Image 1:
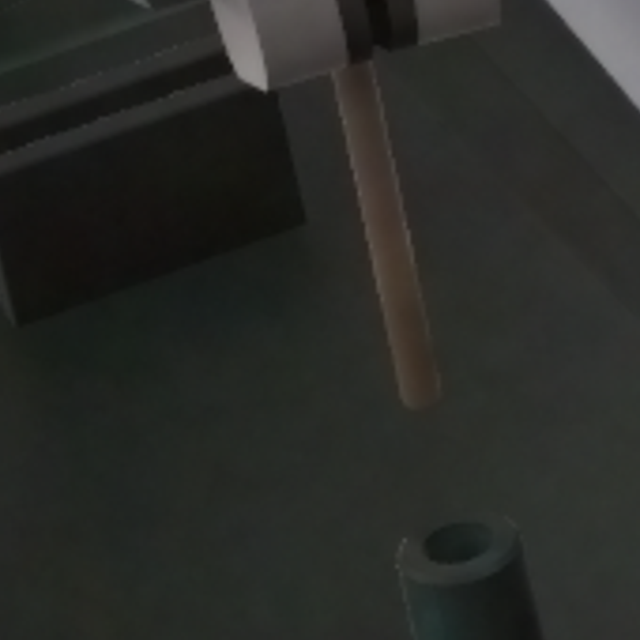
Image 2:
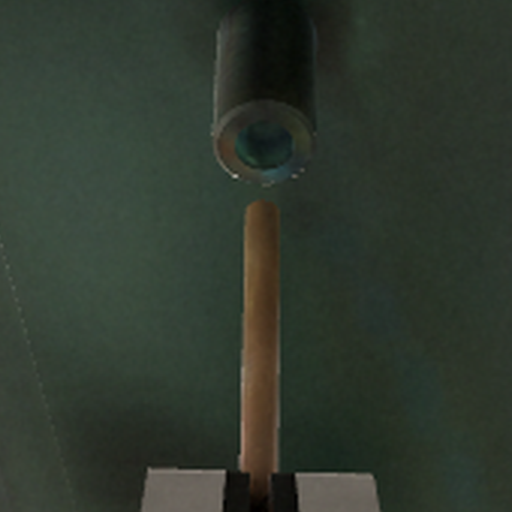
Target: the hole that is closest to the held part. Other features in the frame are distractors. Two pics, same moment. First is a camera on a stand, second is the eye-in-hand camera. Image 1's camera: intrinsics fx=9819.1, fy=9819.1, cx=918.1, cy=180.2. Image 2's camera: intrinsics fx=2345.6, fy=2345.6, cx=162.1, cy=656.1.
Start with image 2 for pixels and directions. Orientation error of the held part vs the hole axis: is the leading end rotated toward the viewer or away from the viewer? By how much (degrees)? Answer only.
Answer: 1° toward
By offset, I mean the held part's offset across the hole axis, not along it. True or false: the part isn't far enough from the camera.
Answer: True
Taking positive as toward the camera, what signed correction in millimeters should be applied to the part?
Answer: -1.6 mm
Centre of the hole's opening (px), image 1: [458, 543]
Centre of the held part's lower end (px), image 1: [422, 399]
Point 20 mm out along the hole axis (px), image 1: [398, 275]
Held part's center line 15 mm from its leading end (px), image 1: [379, 198]
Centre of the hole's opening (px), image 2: [264, 146]
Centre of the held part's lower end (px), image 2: [262, 211]
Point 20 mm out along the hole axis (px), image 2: [260, 320]
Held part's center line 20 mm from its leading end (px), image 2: [259, 402]
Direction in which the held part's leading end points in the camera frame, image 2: [0.04, -0.77, 0.64]
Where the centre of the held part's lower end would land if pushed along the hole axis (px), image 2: [264, 128]
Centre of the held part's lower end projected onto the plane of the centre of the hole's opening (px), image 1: [451, 530]
